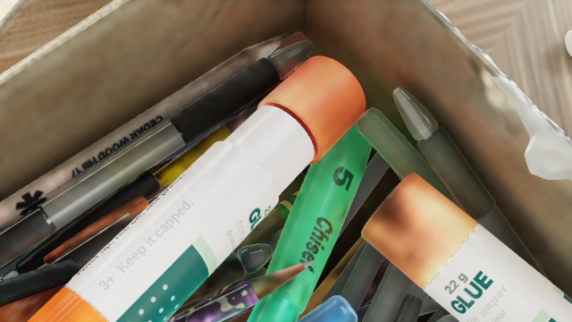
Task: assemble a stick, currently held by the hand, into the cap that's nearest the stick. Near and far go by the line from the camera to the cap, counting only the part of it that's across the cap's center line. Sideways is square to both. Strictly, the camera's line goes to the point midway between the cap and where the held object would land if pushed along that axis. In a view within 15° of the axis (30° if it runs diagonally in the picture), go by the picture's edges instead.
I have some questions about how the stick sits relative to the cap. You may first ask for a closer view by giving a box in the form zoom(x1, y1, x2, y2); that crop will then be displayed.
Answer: zoom(80, 40, 360, 320)
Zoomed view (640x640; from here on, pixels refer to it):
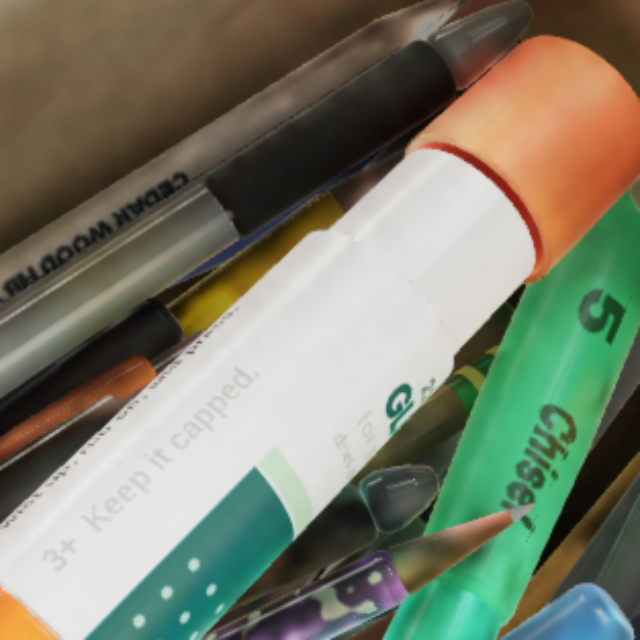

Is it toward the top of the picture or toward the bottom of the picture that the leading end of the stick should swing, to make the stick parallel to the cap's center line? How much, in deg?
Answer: 1° down

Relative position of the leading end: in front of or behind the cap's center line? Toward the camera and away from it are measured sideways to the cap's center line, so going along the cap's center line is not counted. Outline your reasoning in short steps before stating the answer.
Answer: Leading end at (467, 216), cap at (475, 211)
Gap along the axis ≈ 2.2 mm
Pushed straight in, it lands at (477, 206)
Its miss has a component of 5.3 px toward the viewer
Scale that way ≈ 3.45 px/mm
Offset = 5.3 / 3.45 = 1.5 mm
Answer: In front

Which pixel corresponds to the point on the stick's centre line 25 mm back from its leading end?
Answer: (348, 335)

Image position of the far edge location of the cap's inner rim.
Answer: (446, 239)

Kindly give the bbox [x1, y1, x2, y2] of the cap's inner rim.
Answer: [408, 142, 543, 278]

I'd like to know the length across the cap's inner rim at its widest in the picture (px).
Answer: 173

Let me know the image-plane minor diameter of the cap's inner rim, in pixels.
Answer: 82

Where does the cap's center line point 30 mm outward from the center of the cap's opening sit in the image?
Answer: (329, 351)

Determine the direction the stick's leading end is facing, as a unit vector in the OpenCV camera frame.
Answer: [0.62, -0.64, 0.45]

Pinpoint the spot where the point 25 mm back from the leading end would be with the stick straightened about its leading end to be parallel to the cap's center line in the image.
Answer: (345, 333)

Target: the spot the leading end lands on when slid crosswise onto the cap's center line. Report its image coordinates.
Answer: (464, 221)
